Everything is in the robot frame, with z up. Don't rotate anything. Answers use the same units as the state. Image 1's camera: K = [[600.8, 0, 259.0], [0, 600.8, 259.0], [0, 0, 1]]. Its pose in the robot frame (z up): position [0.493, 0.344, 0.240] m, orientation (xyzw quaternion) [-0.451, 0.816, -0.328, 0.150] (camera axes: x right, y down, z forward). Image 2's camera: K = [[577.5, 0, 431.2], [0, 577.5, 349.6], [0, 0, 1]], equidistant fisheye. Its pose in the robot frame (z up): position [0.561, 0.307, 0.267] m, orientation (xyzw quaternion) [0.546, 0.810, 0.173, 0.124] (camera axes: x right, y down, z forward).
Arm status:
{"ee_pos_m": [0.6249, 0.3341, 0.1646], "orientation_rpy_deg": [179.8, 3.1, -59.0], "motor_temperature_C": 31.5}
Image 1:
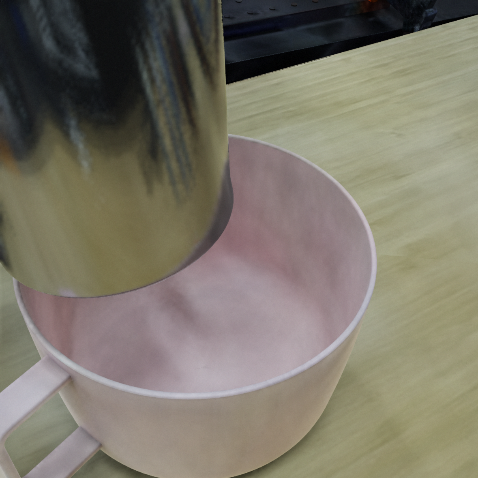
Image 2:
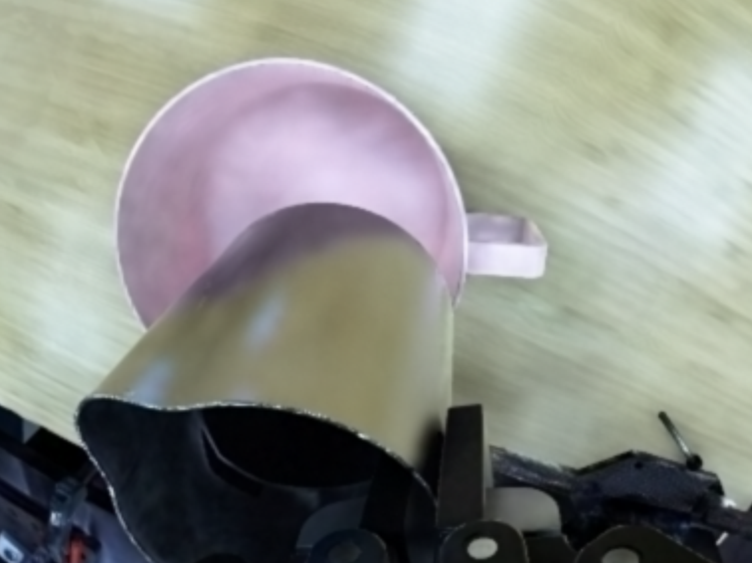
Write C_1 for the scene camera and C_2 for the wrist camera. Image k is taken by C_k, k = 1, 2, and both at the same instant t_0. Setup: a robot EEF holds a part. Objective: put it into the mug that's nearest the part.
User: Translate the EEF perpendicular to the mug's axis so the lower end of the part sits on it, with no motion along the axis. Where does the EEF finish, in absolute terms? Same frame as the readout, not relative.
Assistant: [0.6164, 0.3096, 0.1646]
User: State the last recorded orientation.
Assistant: [179.8, 3.1, -59.0]
